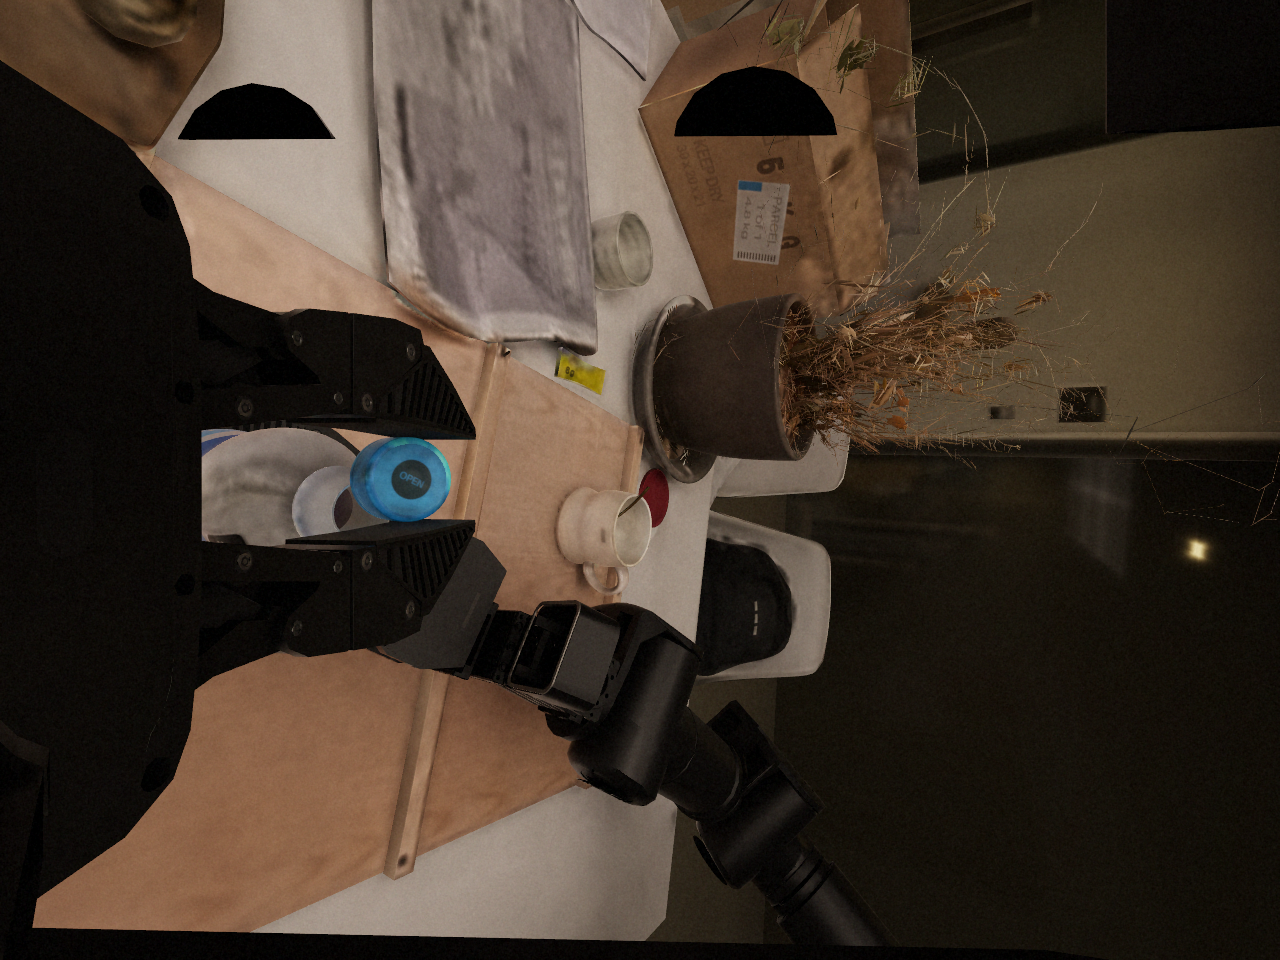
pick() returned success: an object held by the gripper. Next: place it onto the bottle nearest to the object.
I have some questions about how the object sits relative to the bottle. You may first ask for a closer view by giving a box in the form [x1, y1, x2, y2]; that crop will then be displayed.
[240, 370, 490, 620]
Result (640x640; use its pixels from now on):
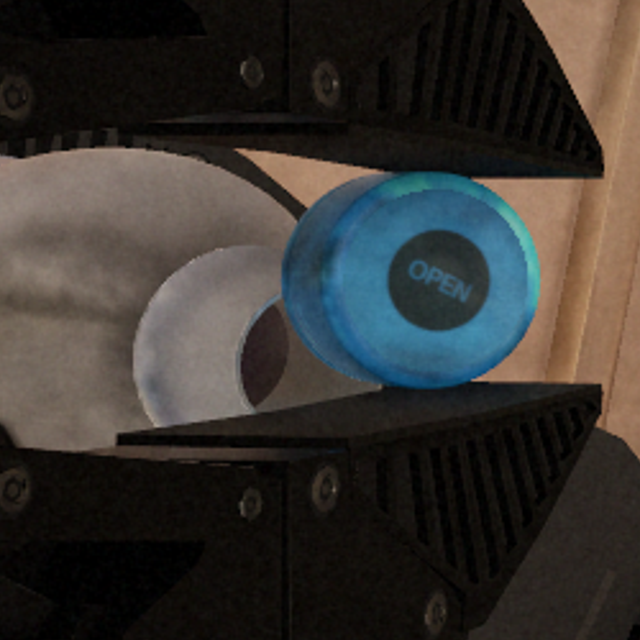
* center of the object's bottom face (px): (394, 278)
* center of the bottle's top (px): (312, 361)
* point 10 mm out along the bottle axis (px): (354, 366)
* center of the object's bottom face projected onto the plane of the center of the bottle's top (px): (345, 275)
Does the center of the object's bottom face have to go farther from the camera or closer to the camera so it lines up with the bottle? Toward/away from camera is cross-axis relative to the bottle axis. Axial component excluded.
closer
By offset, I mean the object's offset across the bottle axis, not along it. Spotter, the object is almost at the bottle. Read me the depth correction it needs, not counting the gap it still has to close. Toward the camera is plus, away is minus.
+3.5 mm
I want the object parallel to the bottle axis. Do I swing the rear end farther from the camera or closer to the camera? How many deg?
16° farther
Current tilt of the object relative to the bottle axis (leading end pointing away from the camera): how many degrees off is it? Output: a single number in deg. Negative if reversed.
16
